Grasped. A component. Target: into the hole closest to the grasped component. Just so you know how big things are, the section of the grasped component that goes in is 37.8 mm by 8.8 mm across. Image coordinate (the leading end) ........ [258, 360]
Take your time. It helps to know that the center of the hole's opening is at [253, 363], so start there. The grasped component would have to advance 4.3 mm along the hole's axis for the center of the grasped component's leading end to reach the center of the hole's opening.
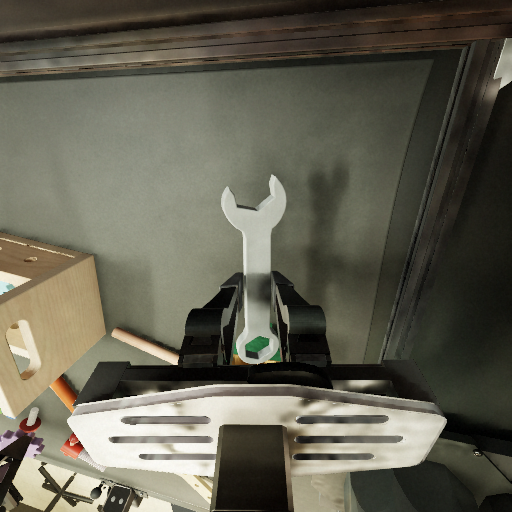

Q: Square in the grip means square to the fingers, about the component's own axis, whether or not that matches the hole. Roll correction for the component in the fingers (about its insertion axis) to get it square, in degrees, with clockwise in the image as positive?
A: 15°

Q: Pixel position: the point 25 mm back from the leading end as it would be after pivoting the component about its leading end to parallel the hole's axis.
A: [257, 338]

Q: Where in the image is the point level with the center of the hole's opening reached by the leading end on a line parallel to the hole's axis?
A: [258, 363]

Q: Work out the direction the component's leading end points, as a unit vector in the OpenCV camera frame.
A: [0.01, 0.90, 0.44]

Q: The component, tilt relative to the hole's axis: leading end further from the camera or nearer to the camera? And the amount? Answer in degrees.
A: 2° further

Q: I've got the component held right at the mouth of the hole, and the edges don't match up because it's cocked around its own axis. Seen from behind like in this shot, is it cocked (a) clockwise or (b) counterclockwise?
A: b

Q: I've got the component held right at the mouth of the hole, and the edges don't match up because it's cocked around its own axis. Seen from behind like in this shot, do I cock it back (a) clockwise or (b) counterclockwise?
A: a

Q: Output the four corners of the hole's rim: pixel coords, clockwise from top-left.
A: [234, 354], [276, 361], [274, 371], [230, 364]

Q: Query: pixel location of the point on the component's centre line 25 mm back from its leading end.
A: [258, 339]

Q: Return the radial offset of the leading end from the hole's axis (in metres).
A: 0.0048
